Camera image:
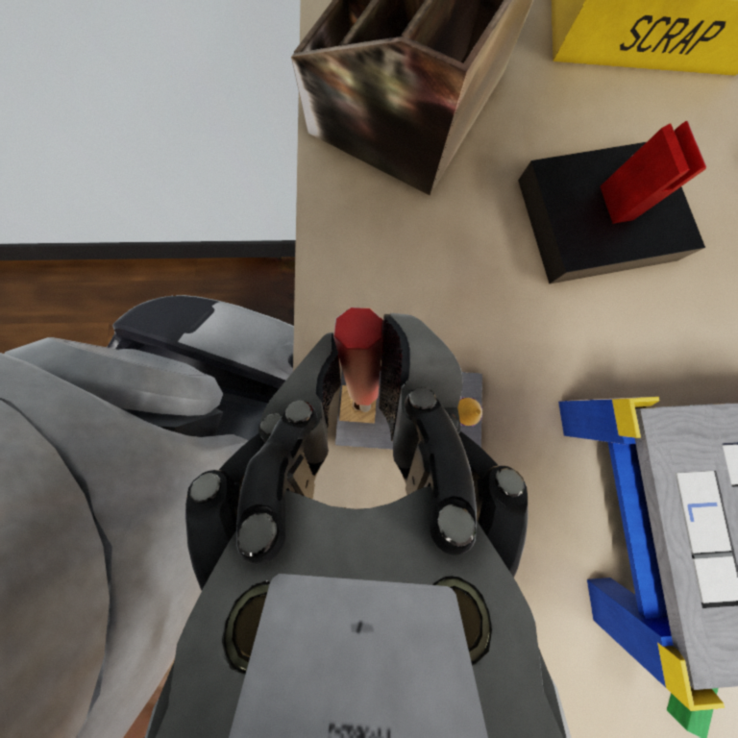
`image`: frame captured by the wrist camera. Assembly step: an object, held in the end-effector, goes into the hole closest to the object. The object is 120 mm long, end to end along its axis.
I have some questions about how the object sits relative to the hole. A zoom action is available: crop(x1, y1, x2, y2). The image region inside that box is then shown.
crop(320, 360, 420, 460)
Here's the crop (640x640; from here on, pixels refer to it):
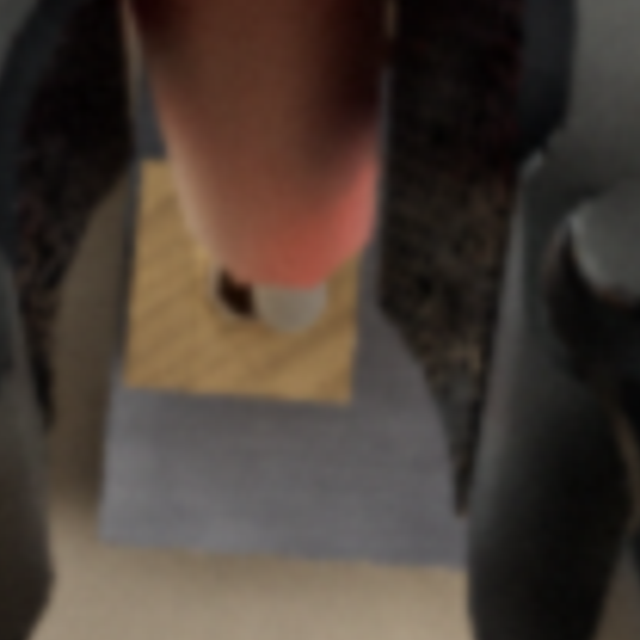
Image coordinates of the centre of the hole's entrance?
(245, 280)
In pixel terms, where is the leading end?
(289, 298)
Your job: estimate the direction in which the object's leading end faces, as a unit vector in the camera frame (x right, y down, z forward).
[0.01, 0.37, 0.93]
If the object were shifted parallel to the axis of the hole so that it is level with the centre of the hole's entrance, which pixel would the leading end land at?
(289, 299)
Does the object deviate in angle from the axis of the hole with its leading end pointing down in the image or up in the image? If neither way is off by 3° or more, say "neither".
down
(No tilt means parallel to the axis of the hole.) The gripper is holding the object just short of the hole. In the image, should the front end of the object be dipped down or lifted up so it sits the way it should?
up
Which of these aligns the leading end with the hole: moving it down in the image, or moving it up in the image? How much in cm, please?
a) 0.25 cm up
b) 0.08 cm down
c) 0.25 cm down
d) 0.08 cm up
a
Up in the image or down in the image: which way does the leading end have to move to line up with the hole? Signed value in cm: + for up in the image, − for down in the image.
+0.25
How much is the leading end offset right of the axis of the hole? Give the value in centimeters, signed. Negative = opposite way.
+0.59
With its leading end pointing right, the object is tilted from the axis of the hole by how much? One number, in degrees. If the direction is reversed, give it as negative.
+1
